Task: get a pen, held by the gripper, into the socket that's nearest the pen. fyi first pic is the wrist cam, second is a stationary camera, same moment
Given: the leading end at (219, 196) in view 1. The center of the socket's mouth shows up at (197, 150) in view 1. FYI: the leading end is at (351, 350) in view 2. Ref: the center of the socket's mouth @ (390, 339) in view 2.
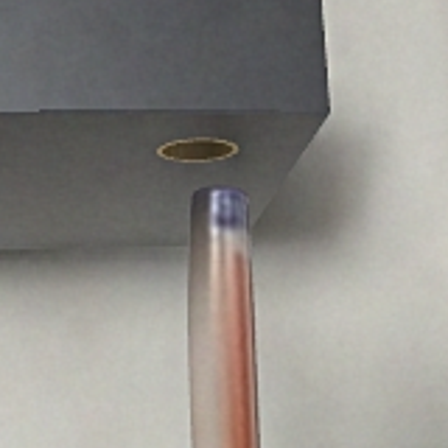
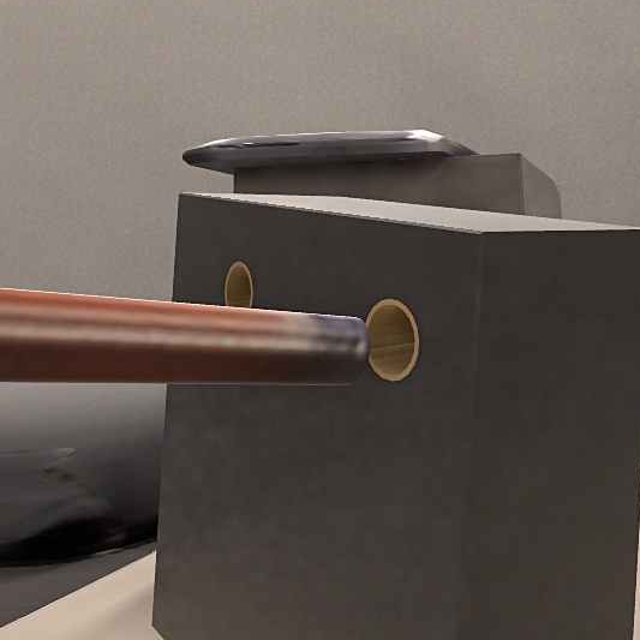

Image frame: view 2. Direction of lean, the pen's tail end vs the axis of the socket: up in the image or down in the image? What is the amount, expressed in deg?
up, 9.8 degrees
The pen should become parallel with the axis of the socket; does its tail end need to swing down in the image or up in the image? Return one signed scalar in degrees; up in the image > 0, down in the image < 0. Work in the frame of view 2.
-9.8
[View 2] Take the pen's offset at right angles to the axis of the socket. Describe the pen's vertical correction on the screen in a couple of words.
Move it up
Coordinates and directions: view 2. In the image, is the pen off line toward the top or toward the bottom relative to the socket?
Toward the bottom
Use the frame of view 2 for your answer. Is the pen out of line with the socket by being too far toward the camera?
Yes
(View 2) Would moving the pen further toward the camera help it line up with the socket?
No
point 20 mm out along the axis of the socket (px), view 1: (201, 270)
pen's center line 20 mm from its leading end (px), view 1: (222, 314)
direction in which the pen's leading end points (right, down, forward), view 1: [-0.04, -0.97, 0.26]
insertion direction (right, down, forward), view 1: [-0.04, -1.00, 0.09]
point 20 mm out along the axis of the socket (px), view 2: (245, 360)
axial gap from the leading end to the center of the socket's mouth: 0.8 cm
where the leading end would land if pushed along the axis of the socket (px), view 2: (403, 343)
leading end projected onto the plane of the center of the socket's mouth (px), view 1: (217, 150)
